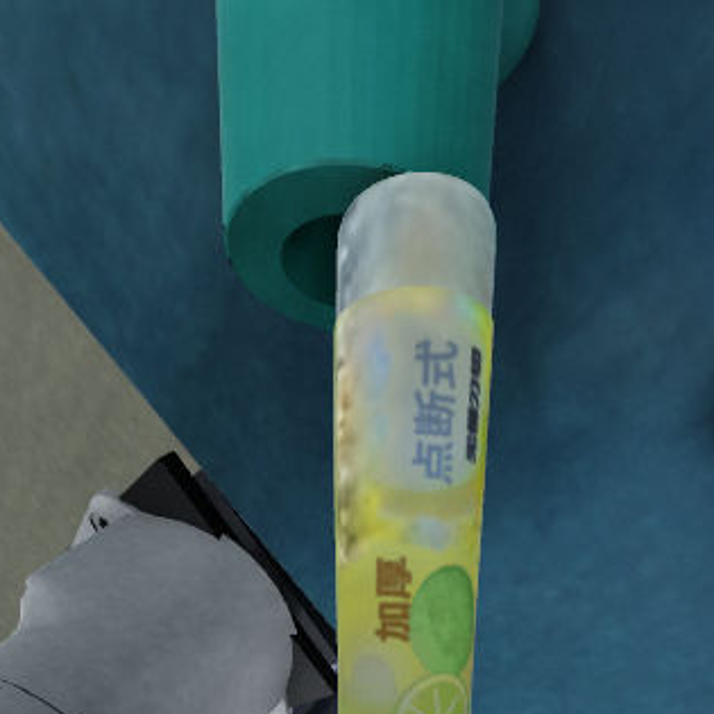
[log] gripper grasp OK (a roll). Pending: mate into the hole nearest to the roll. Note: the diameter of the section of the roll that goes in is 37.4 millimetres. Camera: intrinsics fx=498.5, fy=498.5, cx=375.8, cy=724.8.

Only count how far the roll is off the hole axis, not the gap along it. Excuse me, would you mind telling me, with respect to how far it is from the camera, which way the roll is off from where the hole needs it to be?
Too near the camera
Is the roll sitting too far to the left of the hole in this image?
No
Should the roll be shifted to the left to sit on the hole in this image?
Yes
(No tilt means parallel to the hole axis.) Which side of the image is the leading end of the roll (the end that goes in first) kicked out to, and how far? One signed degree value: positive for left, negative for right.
2°
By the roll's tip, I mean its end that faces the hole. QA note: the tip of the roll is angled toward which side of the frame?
Left
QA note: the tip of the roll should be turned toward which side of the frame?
Right
